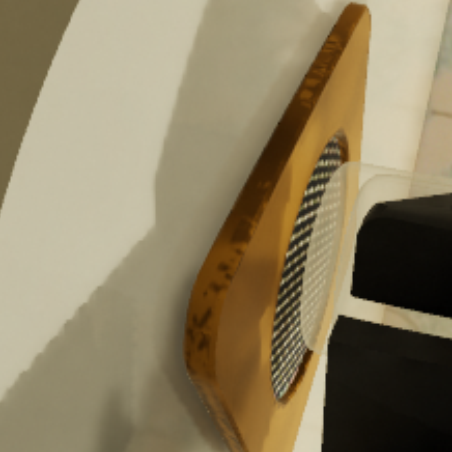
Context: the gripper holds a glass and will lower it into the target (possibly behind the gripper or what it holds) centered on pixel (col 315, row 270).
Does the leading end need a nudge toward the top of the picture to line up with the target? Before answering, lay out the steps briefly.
Leading end at [324, 255], target at [315, 270]
Gap along the axis ≈ 5.4 mm
Pushed straight in, it lands at [308, 251]
Its miss has a component of 16.5 px toward the top of the picture
Scale that way ≈ 2.95 px/mm
Offset = 16.5 / 2.95 = 5.6 mm
Final answer: No
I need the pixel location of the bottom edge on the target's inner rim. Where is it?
[288, 401]
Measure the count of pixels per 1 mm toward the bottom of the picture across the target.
2.8
